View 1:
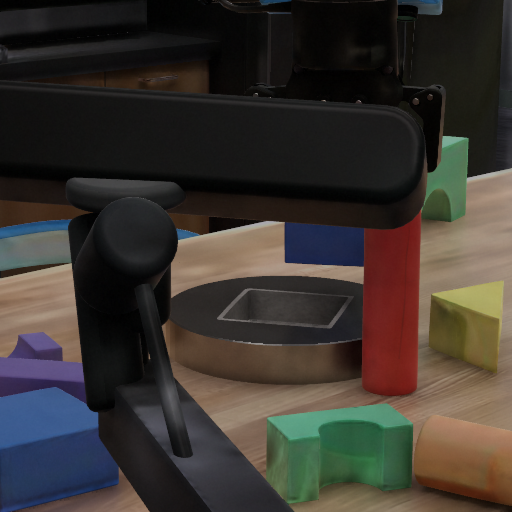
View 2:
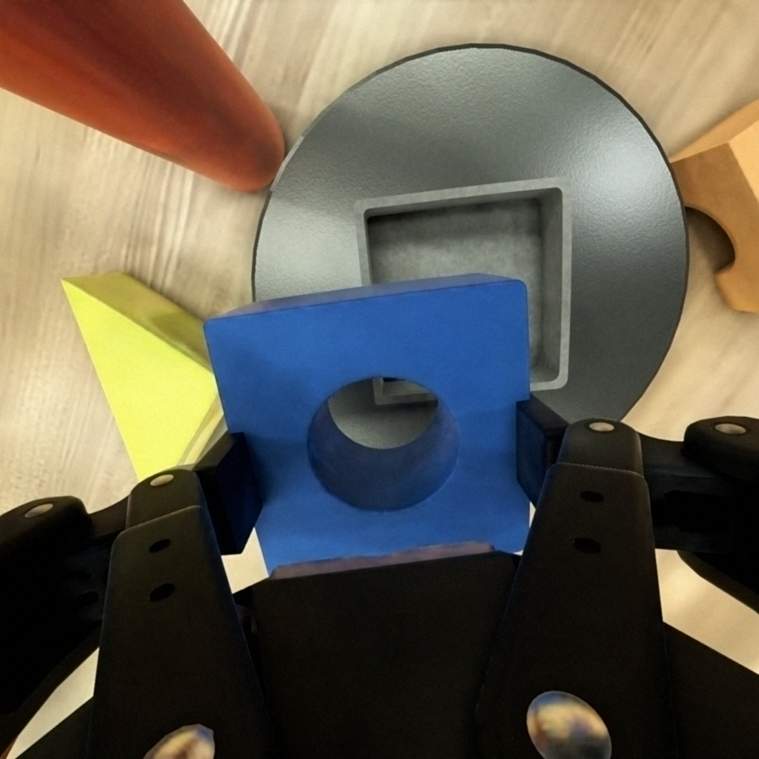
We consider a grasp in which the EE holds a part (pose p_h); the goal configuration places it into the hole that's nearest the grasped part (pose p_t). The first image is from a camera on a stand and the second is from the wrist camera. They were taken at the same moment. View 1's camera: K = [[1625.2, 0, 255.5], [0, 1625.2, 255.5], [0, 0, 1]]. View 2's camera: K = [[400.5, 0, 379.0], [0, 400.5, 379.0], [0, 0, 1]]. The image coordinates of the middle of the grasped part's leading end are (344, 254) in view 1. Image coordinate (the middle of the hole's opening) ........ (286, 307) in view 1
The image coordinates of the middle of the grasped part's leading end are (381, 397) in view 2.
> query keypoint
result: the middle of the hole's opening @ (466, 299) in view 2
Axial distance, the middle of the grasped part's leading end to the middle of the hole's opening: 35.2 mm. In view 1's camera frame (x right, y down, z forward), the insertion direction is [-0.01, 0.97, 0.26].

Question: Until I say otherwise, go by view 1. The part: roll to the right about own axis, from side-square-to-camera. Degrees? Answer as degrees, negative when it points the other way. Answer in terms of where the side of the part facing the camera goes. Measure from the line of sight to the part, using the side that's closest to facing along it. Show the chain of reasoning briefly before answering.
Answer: Across its leading end, its midline runs from (293, 252) to (396, 257)
Square to the camera, that would run from (292, 254) to (397, 255)
So it's rolled about 10° to the left
Answer: -10
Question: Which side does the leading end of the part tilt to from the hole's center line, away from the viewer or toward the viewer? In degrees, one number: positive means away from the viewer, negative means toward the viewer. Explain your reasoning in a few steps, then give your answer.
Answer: If it were straight, the part would be seen about 75° from end-on
It's seen about 78° from end-on
Its back end leans 78 - 75 = 3° away from the viewer, so its leading end points toward the viewer
Answer: -3
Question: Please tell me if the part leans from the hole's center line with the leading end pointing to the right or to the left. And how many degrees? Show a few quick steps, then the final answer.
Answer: Leading end at (344, 254)
20 mm back along its center line: (345, 227)
If it were straight, that would be at (345, 228)
The difference has a component of 0.3 px to the left
At about 1.38 px/mm, that's 0.3 / 1.38 = 0.2 mm
Its back end leans asin(0.2 / 20) = 1° that way, so its leading end points to the right
Answer: 1° right
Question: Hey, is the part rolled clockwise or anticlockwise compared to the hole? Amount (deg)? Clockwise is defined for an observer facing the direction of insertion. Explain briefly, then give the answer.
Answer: Across its leading end, its midline runs from (293, 252) to (396, 257)
Matched to the hole, that would run from (294, 252) to (396, 257)
So it's rolled about 1° anticlockwise
Answer: 1° anticlockwise
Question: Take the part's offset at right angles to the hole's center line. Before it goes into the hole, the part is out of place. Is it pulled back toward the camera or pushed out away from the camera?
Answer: Pushed out
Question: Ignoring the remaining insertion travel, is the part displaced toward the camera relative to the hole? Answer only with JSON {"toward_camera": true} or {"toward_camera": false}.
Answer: {"toward_camera": false}
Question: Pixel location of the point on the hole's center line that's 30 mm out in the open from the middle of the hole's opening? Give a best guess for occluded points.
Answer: (287, 267)
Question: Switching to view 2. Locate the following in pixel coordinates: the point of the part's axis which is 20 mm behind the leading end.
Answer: (382, 420)
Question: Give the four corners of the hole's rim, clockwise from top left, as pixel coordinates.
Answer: (362, 208), (563, 185), (560, 380), (382, 397)
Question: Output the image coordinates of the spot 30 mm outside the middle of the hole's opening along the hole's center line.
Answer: (482, 305)
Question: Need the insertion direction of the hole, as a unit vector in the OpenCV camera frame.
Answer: [0.02, -0.26, 0.96]
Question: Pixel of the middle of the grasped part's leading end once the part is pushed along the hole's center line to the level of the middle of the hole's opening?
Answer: (383, 372)
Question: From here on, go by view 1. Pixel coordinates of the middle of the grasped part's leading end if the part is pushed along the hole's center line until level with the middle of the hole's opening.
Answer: (343, 301)
